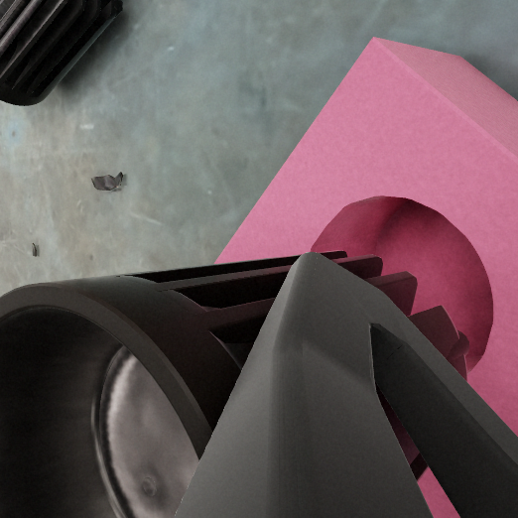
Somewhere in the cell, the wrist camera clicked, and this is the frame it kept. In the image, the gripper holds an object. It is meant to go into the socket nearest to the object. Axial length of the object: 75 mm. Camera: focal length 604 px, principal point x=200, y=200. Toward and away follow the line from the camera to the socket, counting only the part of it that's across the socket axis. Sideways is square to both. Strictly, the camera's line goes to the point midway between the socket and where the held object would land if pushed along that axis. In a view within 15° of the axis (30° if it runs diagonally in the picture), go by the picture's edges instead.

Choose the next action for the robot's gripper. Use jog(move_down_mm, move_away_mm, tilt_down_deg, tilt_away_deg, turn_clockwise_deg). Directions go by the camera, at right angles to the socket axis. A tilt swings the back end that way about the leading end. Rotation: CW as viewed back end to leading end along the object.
jog(-9.2, 0.9, -1, 7, 0)
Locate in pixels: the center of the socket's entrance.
x=388, y=295
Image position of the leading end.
x=358, y=356
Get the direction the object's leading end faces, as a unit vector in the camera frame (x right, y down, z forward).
[0.63, -0.02, 0.78]
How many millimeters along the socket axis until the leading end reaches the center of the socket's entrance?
23 mm
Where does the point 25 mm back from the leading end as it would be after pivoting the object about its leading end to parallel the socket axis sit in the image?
x=282, y=393
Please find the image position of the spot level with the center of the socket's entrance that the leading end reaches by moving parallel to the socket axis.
x=410, y=331
